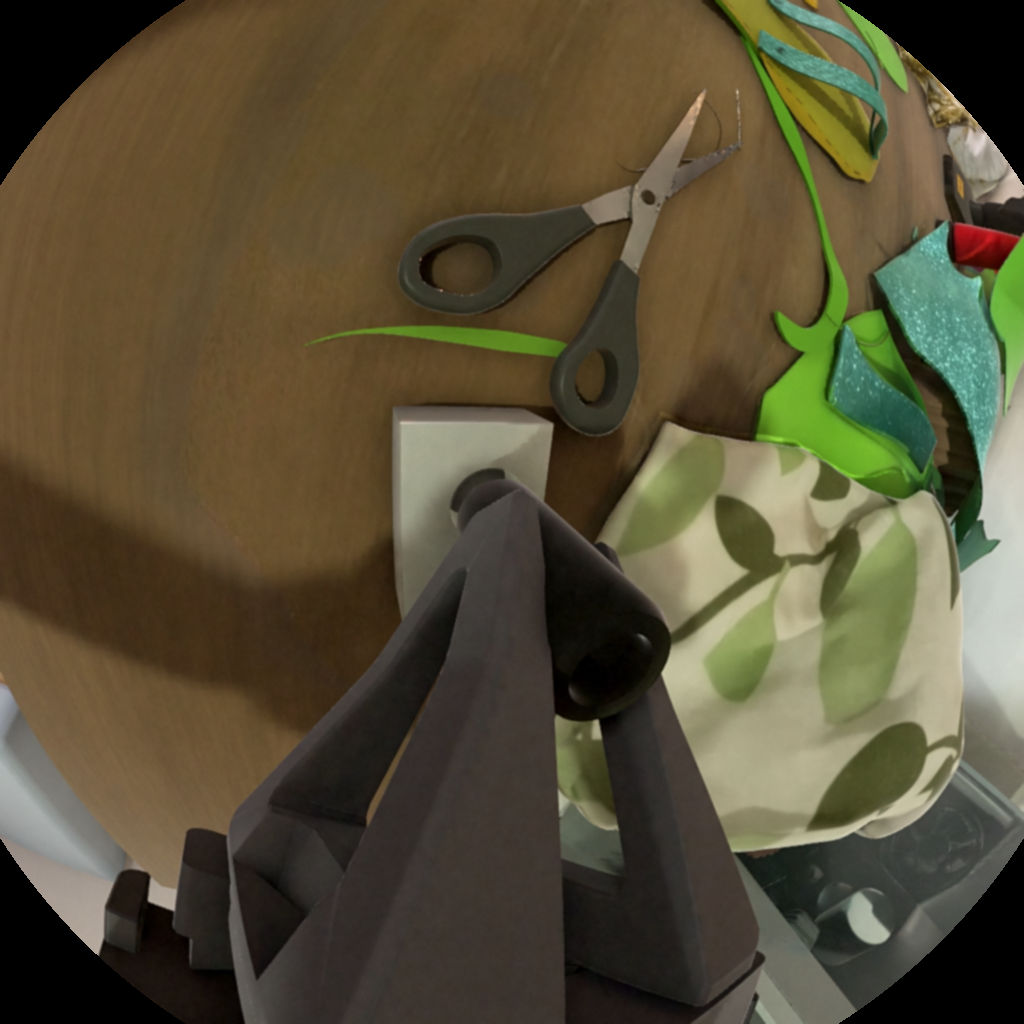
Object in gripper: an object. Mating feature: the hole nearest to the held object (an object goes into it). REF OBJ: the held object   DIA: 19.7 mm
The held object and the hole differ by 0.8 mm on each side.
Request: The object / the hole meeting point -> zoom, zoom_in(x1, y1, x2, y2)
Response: zoom_in(260, 330, 710, 780)
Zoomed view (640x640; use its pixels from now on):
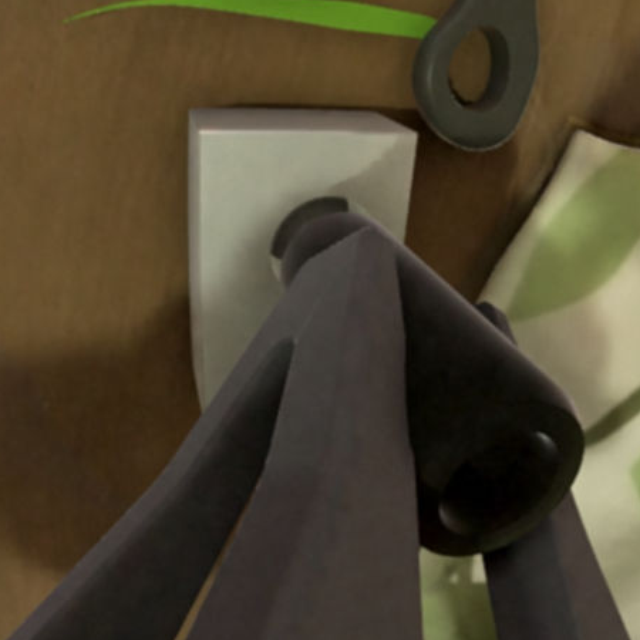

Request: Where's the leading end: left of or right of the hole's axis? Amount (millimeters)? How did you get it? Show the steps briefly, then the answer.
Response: Leading end at (336, 266), hole at (325, 249)
Gap along the axis ≈ 16.3 mm
Pushed straight in, it lands at (310, 231)
Its miss has a component of 14.2 px left
Scale that way ≈ 5.14 px/mm
Offset = 14.2 / 5.14 = 2.8 mm
So: 2.8 mm left

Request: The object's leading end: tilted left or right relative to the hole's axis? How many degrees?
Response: 2° right

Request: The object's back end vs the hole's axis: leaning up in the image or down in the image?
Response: Up

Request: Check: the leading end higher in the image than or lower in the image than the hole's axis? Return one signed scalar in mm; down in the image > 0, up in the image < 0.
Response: -4.2

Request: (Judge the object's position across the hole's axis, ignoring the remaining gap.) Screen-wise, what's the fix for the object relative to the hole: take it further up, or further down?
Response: Take it further down on the screen.
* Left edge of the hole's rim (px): (270, 257)
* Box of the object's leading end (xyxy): [279, 210, 392, 319]
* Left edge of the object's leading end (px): (278, 274)
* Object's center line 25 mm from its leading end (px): (389, 337)
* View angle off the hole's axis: 29°
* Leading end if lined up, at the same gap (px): (353, 287)
